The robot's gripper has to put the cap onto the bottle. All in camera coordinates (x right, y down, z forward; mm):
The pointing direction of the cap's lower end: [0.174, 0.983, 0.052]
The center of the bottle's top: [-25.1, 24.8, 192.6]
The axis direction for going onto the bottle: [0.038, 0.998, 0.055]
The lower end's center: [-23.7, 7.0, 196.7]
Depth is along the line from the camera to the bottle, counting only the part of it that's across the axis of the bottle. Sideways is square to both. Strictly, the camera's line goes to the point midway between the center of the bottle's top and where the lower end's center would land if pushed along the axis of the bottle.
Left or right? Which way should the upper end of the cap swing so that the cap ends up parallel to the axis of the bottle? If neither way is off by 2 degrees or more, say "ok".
right

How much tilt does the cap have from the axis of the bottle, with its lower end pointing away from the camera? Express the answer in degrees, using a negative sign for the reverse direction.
-1

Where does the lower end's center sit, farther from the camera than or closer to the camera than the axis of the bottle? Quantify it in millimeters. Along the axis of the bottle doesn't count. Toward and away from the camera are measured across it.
4.7 mm farther

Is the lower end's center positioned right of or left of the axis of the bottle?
right
